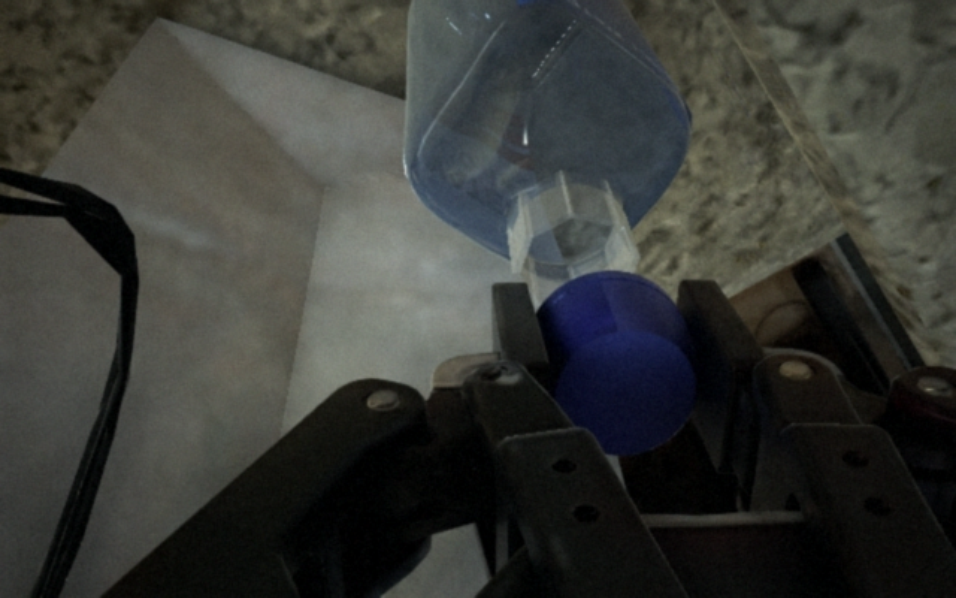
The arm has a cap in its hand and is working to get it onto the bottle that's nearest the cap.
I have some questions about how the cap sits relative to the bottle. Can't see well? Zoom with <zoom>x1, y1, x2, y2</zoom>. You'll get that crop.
<zoom>430, 160, 770, 500</zoom>
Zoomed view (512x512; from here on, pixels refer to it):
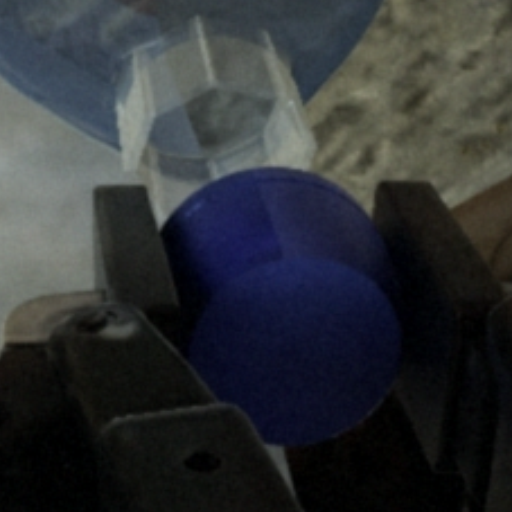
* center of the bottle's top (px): (221, 160)
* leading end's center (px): (263, 275)
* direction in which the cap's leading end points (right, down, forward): [-0.03, -0.38, 0.92]
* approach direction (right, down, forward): [-0.04, -0.60, 0.80]
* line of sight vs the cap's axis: 27°
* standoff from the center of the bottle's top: 12.7 mm
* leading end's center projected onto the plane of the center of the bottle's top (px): (248, 217)

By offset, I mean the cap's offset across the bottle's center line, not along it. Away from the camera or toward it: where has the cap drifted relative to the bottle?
Away from it

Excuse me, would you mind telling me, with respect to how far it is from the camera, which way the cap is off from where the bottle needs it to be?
Too far from the camera

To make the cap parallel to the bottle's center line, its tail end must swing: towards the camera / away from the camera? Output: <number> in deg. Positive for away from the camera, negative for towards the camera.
14

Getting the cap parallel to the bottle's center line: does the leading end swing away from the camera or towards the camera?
towards

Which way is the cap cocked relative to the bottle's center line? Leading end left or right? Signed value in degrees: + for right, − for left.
-3
